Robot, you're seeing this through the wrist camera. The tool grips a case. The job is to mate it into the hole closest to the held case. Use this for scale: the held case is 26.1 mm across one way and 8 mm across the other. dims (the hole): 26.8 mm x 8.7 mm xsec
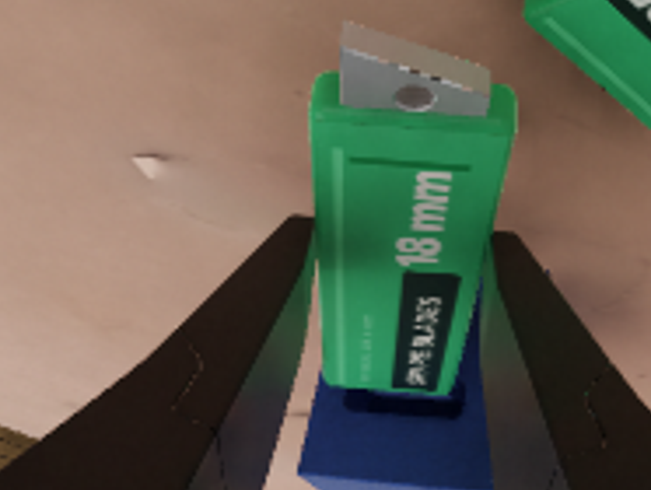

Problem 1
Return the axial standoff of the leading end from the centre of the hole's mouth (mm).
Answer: 11 mm
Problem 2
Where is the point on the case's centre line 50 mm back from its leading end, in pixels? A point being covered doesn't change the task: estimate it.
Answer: (400, 258)
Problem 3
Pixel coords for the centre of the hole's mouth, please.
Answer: (403, 395)
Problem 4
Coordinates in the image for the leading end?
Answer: (388, 375)
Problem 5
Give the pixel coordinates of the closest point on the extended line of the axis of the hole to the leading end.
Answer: (387, 377)
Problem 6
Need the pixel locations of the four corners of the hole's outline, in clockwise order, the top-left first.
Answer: (349, 373), (468, 380), (461, 419), (341, 410)
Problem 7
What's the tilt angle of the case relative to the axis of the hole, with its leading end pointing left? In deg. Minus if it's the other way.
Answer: 20.4
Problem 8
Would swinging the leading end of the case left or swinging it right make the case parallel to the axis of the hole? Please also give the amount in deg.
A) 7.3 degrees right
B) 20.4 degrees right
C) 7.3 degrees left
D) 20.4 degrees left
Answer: B
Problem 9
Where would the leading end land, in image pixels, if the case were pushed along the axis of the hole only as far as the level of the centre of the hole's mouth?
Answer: (405, 393)
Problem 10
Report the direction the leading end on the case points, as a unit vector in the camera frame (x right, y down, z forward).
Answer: [0.02, 0.56, 0.82]
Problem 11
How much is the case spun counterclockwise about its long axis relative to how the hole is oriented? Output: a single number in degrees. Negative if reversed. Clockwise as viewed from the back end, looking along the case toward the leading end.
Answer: 6.6
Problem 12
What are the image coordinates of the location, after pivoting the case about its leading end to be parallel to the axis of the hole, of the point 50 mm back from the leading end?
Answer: (291, 261)
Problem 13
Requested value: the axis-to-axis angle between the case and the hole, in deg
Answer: 20.4 degrees
